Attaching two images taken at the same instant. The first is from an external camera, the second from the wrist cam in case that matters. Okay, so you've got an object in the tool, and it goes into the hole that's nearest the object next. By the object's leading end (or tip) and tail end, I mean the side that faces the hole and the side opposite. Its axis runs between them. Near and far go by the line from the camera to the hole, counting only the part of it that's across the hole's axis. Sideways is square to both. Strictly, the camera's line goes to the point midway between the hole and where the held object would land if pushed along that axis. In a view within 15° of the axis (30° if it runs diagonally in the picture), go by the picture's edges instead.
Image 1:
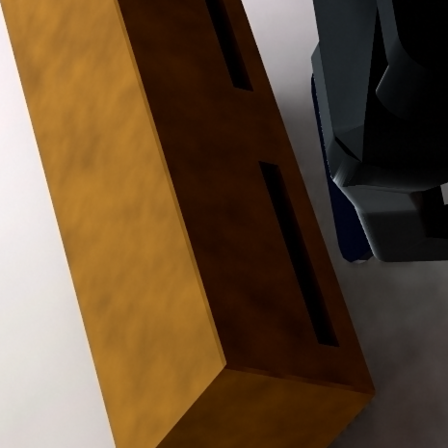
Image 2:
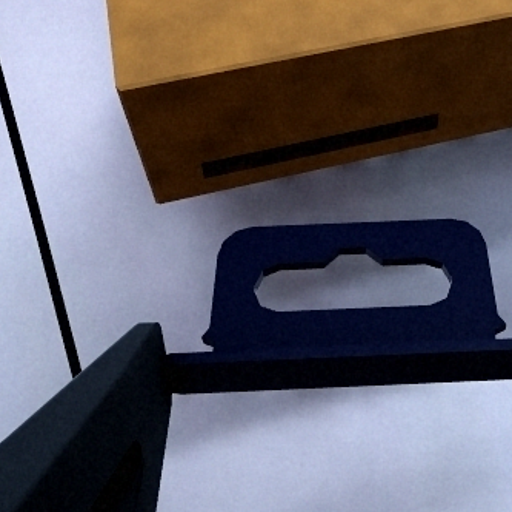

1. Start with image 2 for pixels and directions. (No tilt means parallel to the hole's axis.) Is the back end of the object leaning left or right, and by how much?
Left, 13°
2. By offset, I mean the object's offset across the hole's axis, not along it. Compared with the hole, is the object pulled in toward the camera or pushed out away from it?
Pulled in
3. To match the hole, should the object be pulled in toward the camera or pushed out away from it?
Pushed out
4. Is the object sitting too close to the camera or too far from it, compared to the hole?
Too close
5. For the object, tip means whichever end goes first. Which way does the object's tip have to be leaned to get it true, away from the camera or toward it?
Toward
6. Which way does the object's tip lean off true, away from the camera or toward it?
Away
